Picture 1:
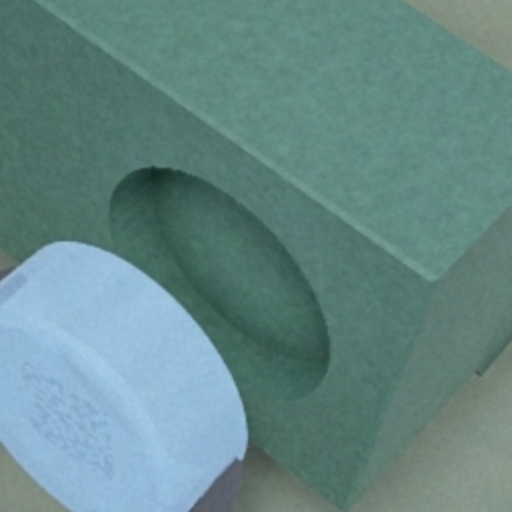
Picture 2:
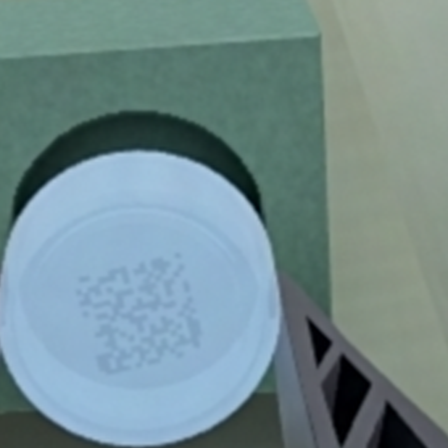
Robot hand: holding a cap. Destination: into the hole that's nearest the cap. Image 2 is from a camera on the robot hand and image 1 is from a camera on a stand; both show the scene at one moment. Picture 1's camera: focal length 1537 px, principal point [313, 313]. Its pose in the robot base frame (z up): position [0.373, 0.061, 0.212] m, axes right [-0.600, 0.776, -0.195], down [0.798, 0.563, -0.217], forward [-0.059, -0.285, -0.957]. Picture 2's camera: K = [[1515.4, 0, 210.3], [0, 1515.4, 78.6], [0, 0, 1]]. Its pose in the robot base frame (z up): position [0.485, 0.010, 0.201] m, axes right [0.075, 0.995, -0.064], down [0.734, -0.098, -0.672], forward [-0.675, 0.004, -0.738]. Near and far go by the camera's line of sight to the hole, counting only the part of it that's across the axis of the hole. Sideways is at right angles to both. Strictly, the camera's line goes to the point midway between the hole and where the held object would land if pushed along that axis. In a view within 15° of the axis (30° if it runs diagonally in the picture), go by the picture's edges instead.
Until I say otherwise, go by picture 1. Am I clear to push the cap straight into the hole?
Yes. It's lined up and straight, so push it straight in.
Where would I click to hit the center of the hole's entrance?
[215, 288]
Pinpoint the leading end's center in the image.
[135, 361]
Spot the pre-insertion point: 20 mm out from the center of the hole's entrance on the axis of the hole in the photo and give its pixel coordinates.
[99, 393]
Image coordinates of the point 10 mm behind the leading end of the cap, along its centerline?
[74, 416]
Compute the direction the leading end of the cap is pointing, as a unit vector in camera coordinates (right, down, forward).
[0.61, -0.57, 0.55]
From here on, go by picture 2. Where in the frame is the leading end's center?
[139, 278]
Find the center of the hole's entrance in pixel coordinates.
[137, 232]
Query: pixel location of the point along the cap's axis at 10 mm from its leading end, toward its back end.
[138, 313]
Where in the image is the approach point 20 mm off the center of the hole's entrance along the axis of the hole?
[138, 298]
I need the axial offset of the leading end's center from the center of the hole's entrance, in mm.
14.1 mm
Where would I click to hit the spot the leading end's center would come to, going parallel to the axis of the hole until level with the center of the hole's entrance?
[138, 233]
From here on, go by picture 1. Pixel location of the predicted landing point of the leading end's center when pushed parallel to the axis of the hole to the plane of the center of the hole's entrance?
[216, 289]
